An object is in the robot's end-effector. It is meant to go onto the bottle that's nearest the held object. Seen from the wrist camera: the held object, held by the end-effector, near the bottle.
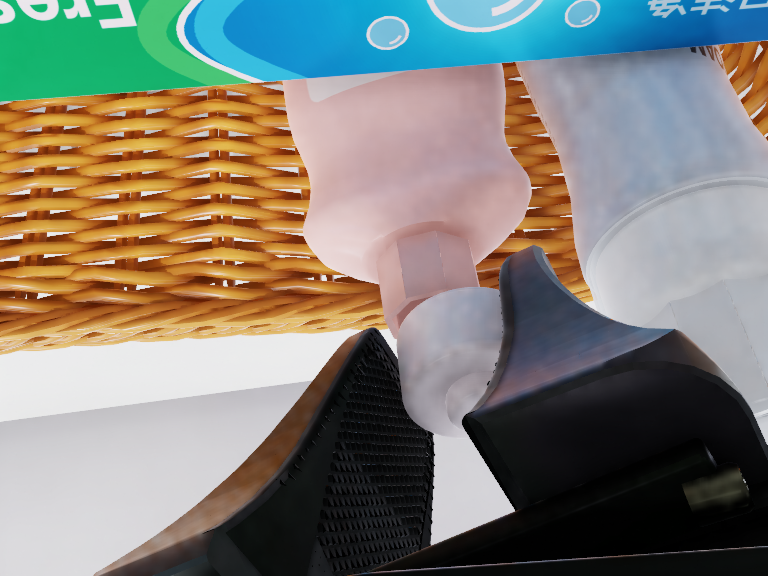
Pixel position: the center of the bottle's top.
(435, 318)

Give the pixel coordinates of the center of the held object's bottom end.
(465, 334)

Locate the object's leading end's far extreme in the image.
(473, 378)

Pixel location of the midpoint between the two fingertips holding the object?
(467, 340)

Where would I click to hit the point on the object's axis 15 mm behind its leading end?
(477, 398)

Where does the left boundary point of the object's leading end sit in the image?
(396, 346)

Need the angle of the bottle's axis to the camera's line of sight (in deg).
59.0°

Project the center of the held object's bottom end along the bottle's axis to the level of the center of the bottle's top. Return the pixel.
(457, 296)

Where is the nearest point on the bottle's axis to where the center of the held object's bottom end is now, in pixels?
(442, 355)

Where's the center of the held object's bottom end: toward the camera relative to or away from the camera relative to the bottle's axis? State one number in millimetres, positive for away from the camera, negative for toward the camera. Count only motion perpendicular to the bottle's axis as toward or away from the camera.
-6.3

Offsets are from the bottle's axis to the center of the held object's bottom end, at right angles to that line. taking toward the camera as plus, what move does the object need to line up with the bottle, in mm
-6.3 mm

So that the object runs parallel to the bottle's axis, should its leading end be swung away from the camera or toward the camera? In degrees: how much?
toward, 12.9°

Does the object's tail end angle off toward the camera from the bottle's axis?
yes

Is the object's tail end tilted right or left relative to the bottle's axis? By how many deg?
left, 0.7°

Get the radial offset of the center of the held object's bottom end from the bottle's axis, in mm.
7.9 mm
